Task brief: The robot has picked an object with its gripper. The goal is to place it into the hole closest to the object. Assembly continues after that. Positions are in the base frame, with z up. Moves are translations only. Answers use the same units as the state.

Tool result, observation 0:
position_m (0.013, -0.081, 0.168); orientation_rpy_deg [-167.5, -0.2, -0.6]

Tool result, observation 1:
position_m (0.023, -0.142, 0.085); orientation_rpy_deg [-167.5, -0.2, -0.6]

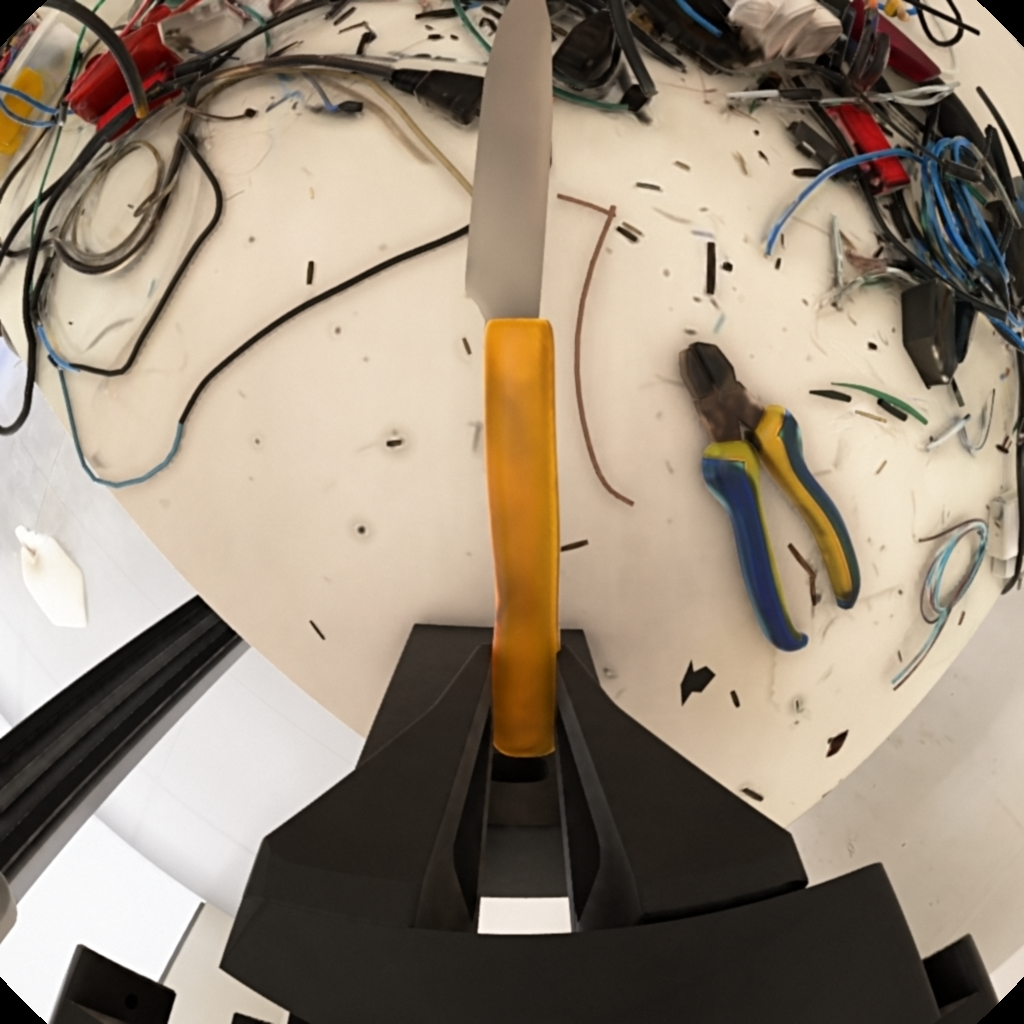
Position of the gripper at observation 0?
(0.013, -0.081, 0.168)
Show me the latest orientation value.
[-167.5, -0.2, -0.6]
